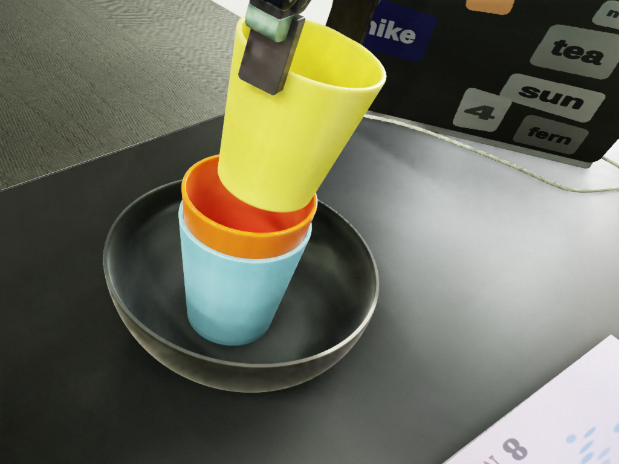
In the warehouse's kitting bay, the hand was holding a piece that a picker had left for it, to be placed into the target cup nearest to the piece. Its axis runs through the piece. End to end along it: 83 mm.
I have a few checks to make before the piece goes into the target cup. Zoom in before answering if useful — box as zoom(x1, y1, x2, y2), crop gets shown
zoom(150, 0, 440, 290)
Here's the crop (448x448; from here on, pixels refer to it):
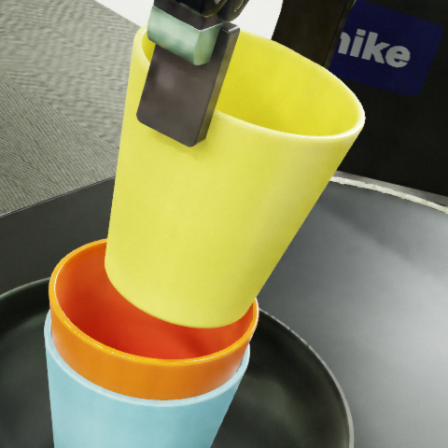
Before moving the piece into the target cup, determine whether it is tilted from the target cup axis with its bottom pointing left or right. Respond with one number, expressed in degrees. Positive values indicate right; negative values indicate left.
-8
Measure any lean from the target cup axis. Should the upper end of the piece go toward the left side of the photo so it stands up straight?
Yes
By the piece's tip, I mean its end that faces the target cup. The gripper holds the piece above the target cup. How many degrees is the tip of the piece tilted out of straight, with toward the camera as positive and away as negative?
+2°
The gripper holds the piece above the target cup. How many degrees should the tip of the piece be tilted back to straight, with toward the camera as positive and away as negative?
-2°
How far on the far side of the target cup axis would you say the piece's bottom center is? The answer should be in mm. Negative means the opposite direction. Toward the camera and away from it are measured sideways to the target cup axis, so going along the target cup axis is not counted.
-1
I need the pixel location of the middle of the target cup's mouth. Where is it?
(156, 294)
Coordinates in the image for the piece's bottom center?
(177, 283)
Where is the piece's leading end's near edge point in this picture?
(170, 325)
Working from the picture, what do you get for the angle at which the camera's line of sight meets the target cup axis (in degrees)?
54
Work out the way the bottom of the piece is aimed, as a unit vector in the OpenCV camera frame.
[-0.33, 0.76, 0.57]
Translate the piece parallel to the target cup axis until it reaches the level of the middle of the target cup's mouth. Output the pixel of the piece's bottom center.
(174, 299)
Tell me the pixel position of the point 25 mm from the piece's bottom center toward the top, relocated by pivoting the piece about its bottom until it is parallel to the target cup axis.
(188, 225)
